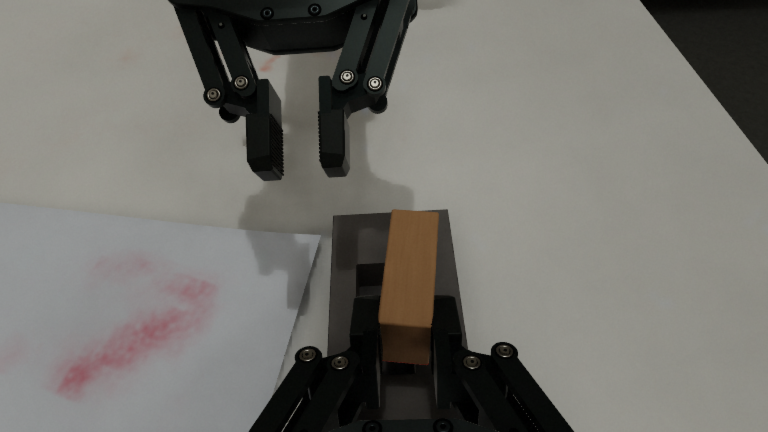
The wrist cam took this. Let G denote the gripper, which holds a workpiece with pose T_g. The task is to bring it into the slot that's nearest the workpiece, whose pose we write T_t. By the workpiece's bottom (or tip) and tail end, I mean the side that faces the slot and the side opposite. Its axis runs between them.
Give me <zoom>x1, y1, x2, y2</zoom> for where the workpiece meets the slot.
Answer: <zoom>270, 192, 510, 432</zoom>
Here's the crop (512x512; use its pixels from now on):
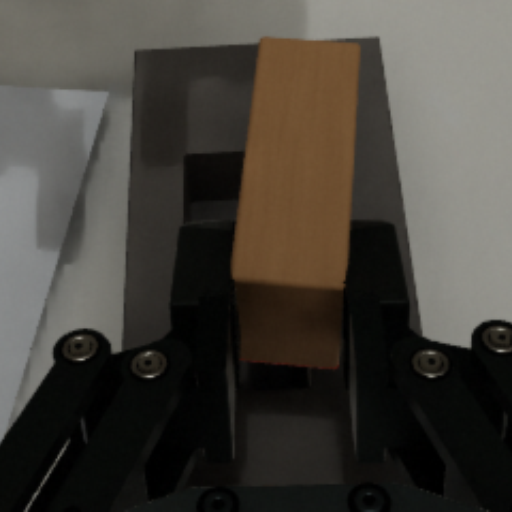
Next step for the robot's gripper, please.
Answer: Tilt the workpiece's tail end 2° further from the camera, pivoting on its bottom. Turn it 8° anticlockwise, as seen from its tail end. Move the workpiece 10.0 mm to the left and 4.5 mm further from the camera. Then guide it straight in.
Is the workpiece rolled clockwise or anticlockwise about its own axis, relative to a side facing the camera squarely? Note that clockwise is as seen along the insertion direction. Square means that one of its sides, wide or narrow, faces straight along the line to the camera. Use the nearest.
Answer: clockwise
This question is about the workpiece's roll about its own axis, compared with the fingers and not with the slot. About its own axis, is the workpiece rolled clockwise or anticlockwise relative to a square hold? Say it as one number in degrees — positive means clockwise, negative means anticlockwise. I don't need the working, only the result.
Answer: 6
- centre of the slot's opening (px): (242, 261)
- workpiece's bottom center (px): (297, 243)
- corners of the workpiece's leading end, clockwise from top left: (261, 132), (352, 139), (338, 371), (234, 361)
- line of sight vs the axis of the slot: 30°
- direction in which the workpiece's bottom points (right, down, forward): [0.03, 0.61, 0.79]
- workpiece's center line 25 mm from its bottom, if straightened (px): (295, 161)
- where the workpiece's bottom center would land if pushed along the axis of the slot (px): (298, 280)
